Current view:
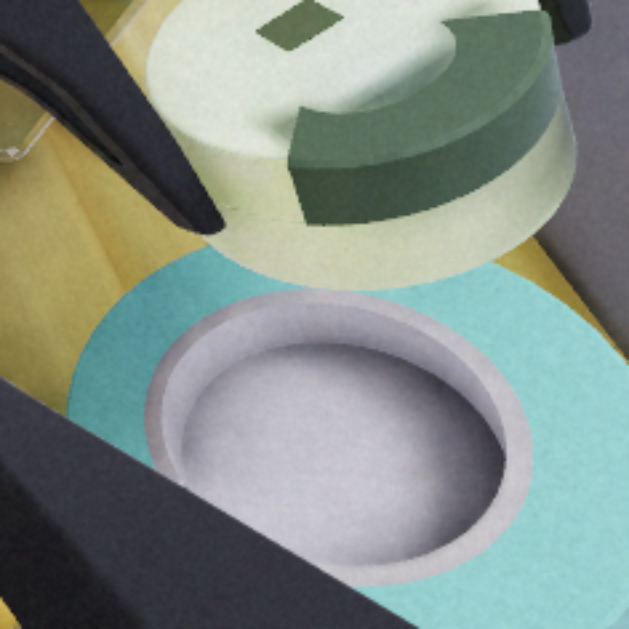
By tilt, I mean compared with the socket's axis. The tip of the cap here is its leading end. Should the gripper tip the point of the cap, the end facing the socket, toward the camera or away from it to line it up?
Away from it

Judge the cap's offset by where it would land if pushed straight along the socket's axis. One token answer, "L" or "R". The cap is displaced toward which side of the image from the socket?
R

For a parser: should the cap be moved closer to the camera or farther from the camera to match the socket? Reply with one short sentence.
It should be moved closer to the camera.
